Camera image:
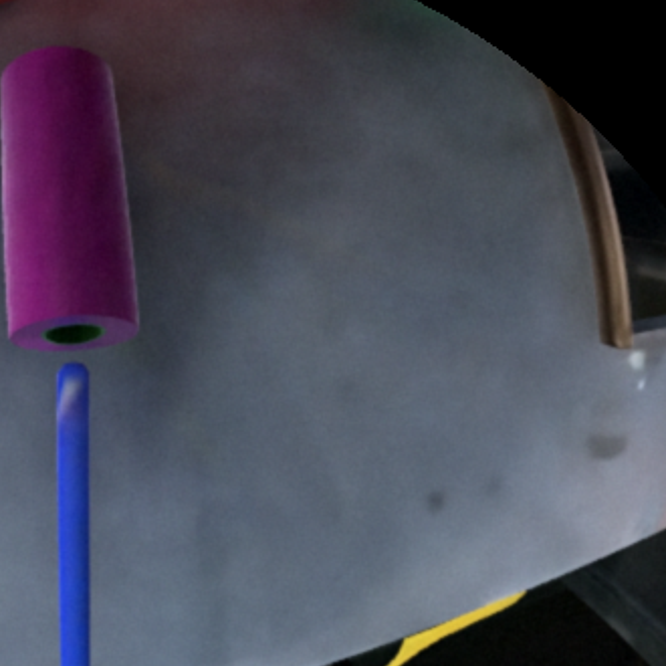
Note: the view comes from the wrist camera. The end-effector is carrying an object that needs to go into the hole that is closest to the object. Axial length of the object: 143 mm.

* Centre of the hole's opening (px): x=74, y=335
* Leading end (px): x=73, y=363
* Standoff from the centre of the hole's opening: 3 mm
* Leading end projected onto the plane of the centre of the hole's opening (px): x=72, y=350
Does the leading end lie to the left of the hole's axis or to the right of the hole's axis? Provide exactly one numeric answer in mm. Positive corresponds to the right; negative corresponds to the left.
0
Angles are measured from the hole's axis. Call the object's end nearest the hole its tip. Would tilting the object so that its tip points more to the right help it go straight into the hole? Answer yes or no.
no
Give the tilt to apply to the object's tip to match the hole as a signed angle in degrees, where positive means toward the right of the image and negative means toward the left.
-3.6°
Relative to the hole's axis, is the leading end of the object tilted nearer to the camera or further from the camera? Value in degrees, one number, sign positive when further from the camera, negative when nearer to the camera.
0.9
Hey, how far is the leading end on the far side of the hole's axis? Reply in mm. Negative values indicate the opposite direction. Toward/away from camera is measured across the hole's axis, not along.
10
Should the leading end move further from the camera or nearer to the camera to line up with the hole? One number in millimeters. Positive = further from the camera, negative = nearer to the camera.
-10
